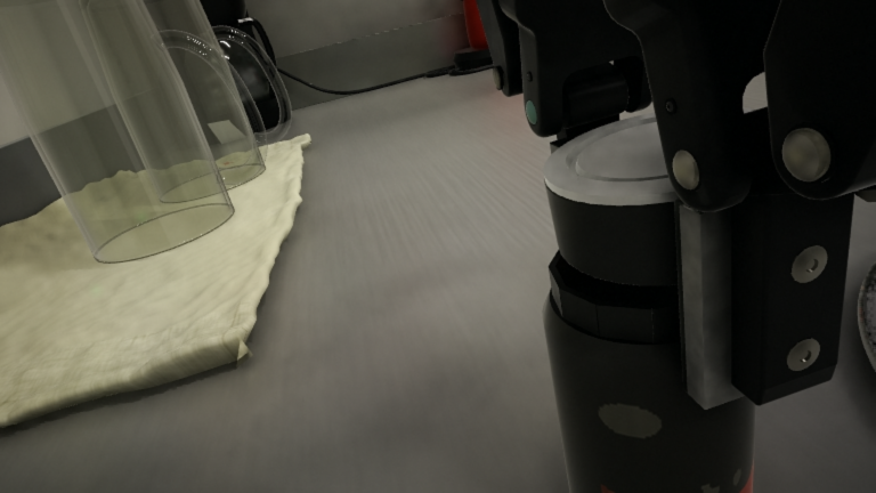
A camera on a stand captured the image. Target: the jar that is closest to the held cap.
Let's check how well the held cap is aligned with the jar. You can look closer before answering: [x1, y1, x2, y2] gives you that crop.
[396, 13, 876, 493]
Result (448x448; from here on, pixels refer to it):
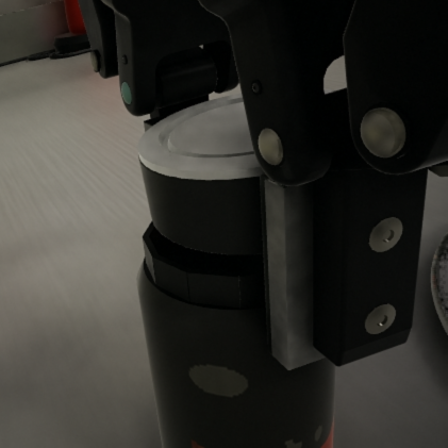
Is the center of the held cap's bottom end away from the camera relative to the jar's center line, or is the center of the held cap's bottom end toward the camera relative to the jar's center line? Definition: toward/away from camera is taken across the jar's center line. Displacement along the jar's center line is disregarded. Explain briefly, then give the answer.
Bottom at [251, 199], jar at [228, 229]
Gap along the axis ≈ 5.3 mm
Pushed straight on, it lands at [252, 222]
Its miss has a component of 6.4 px away from the camera
Scale that way ≈ 2.25 px/mm
Offset = 6.4 / 2.25 = 2.8 mm
Answer: Away
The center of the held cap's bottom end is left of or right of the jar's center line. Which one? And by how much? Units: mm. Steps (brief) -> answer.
Bottom at [251, 199], jar at [228, 229]
Gap along the axis ≈ 5.3 mm
Pushed straight on, it lands at [252, 222]
Its miss has a component of 24.9 px right
Scale that way ≈ 5.11 px/mm
Offset = 24.9 / 5.11 = 4.9 mm
Answer: Right, 4.9 mm
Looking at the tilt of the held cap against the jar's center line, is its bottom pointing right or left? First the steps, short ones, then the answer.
Bottom at [251, 199]
10 mm back along its center line: [246, 155]
If it were straight, that would be at [250, 154]
The difference has a component of 3.3 px left
At about 5.47 px/mm, that's 3.3 / 5.47 = 0.6 mm
Its top leans asin(0.6 / 10) = 3° that way, so its bottom points right
Answer: Right
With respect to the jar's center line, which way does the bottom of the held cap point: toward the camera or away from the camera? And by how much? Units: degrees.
Away, 2°
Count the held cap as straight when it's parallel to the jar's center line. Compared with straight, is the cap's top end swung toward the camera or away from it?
The top end is swung toward the camera.
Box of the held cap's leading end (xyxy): [151, 157, 371, 255]
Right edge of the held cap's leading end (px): [369, 187]
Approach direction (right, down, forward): [0.21, 0.89, 0.41]
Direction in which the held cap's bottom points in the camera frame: [0.28, 0.86, 0.42]
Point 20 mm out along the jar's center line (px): [222, 139]
